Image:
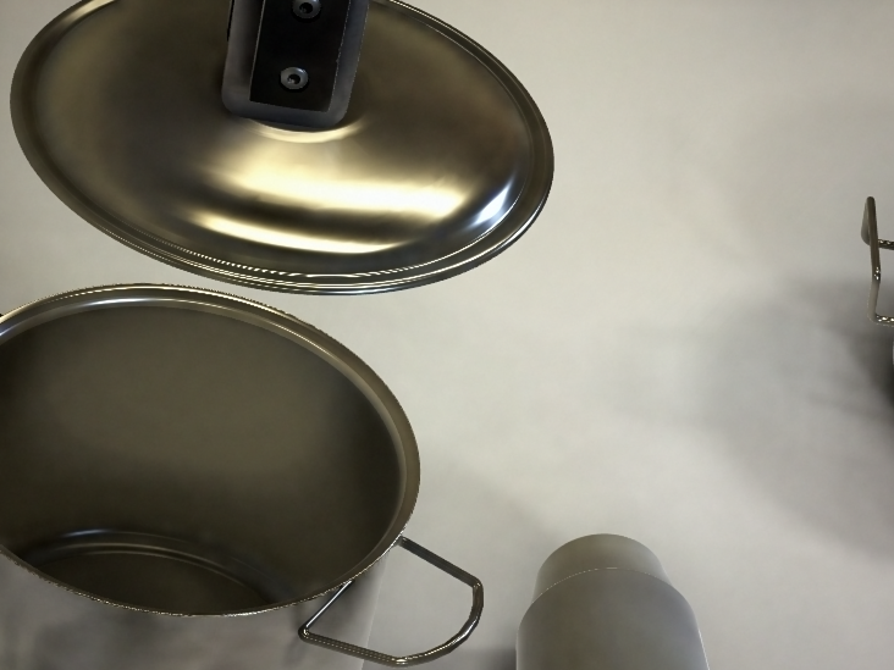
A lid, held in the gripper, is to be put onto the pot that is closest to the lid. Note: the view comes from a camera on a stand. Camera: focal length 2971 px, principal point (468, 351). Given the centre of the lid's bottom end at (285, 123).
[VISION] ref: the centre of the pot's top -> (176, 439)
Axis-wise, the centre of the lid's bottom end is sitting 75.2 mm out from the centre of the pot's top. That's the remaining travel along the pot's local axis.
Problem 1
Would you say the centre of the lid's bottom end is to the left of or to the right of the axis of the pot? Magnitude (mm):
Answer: right, 10 mm
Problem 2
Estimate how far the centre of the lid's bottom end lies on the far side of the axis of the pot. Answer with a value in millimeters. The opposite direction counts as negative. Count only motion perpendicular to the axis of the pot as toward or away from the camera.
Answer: +3
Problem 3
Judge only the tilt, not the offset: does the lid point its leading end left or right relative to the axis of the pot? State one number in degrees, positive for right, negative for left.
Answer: +1
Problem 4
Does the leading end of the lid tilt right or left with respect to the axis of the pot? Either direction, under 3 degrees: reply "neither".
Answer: neither
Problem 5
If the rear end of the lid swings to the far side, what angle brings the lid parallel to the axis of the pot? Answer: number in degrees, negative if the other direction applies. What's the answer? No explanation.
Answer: 0
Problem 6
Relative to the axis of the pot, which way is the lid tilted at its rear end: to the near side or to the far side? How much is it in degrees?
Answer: 0 degrees
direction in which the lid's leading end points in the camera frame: [-0.18, 0.76, 0.62]
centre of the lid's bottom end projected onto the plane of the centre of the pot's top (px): (228, 437)
